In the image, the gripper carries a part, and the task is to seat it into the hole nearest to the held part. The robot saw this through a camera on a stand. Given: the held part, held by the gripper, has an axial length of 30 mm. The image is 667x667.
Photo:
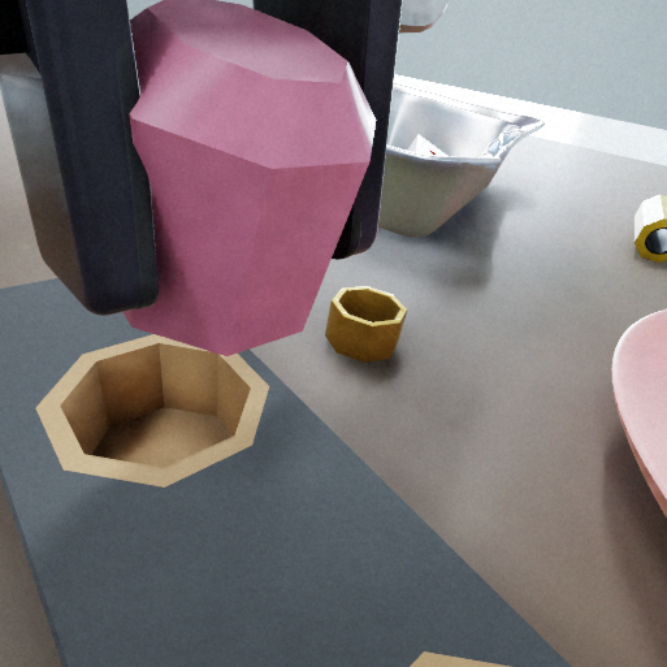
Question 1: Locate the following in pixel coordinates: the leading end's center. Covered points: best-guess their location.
(214, 274)
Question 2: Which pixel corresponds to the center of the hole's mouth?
(161, 396)
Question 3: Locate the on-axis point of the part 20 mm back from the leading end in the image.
(238, 137)
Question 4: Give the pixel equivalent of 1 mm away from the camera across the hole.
3.9
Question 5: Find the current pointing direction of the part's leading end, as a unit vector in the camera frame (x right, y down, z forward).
[-0.29, 0.65, 0.70]
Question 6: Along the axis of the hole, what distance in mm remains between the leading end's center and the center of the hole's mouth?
26.5 mm
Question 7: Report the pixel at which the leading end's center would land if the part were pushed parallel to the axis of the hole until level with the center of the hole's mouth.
(213, 410)
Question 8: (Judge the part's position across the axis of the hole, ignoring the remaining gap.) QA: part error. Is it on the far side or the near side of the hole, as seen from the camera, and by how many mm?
Near side, 4.5 mm
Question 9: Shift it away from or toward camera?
Away
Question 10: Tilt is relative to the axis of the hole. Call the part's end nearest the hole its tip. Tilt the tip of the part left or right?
Right
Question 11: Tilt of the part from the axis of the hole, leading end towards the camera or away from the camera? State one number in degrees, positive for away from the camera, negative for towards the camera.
13
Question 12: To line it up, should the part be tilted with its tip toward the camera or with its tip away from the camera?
Tilt it 13° with its tip toward the camera.
